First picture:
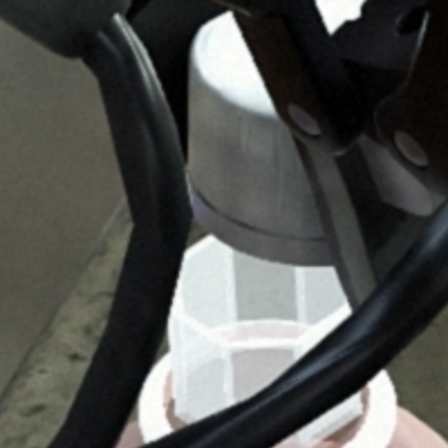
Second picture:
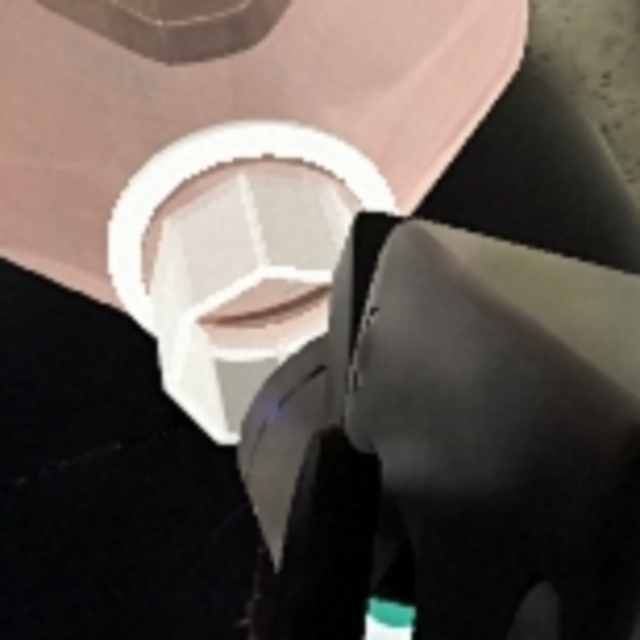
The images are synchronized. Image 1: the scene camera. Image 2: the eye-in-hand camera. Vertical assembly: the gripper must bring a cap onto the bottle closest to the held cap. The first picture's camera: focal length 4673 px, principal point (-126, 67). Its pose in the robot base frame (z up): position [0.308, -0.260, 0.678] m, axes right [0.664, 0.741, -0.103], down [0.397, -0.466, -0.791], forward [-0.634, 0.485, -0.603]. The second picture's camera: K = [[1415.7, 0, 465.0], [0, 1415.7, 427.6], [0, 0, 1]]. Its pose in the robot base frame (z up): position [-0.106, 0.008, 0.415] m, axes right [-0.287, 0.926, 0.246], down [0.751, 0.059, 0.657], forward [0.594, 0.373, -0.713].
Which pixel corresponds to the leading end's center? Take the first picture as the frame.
(313, 193)
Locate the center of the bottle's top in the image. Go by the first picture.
(262, 283)
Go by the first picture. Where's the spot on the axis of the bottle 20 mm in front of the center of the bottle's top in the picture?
(253, 158)
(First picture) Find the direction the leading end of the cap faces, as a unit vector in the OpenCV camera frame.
[0.03, 0.83, 0.55]
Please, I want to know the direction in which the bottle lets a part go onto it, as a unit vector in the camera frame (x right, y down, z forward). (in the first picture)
[0.10, 0.79, 0.60]
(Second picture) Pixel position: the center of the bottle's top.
(286, 362)
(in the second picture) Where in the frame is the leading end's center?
(389, 425)
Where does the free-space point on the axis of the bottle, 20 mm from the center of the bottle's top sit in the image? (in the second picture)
(320, 495)
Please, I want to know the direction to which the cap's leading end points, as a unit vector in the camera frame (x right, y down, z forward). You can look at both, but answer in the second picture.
[-0.34, -0.66, 0.67]
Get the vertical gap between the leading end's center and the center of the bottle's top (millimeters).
8.8 mm
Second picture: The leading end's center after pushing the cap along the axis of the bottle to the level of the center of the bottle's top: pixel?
(372, 371)
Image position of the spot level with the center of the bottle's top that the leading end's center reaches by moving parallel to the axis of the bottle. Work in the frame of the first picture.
(316, 247)
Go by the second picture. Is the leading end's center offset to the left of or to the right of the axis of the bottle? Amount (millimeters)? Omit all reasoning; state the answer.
Right, 8.4 mm
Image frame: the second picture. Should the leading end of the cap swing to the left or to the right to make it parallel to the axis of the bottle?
Right
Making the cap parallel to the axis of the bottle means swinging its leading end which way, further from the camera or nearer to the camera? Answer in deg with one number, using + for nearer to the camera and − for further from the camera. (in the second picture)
-3
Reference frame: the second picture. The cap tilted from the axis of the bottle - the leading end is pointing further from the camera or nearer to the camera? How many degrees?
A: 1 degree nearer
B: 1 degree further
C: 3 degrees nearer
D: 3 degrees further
C
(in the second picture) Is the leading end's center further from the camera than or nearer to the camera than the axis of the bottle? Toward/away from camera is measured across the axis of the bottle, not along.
Further
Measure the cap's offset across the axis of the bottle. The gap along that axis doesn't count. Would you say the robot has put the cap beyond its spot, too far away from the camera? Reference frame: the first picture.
Yes
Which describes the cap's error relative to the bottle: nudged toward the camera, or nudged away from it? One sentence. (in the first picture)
It's nudged away from the camera.
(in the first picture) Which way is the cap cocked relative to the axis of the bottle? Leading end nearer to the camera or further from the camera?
Nearer
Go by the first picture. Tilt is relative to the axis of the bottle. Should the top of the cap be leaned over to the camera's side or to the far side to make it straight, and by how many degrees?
To the camera's side, 4 degrees.
